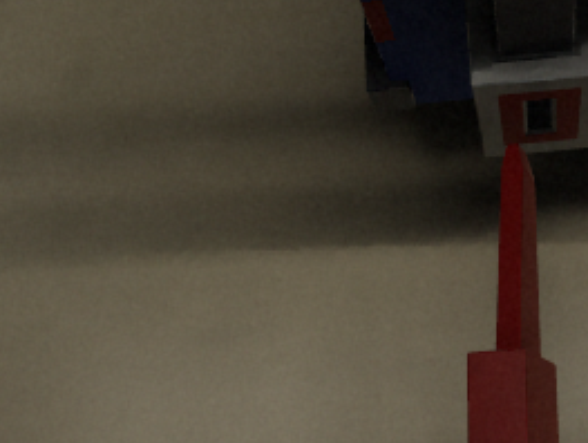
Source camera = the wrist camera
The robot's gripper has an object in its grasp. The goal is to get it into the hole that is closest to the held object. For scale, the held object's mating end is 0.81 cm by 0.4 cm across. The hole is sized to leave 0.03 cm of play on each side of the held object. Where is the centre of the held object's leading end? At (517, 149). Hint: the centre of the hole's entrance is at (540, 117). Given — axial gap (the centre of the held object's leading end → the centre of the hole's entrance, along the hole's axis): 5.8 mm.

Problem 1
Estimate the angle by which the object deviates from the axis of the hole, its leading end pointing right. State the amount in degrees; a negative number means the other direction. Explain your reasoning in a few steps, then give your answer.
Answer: Leading end at (517, 149)
30 mm back along its center line: (521, 319)
If it were straight, that would be at (532, 318)
The difference has a component of 10.9 px left
At about 6.11 px/mm, that's 10.9 / 6.11 = 1.8 mm
Its back end leans asin(1.8 / 30) = 3° that way, so its leading end points right
Answer: 3
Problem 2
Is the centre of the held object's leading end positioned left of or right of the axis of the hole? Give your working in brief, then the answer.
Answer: Leading end at (517, 149), hole at (540, 117)
Gap along the axis ≈ 5.8 mm
Pushed straight in, it lands at (514, 119)
Its miss has a component of 25.8 px left
Scale that way ≈ 5.64 px/mm
Offset = 25.8 / 5.64 = 4.6 mm
Answer: left
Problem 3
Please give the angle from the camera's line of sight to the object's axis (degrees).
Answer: 68°
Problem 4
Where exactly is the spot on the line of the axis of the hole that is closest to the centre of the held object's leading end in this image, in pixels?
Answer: (543, 147)
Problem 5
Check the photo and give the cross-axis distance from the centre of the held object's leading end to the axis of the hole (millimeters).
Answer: 4.6 mm
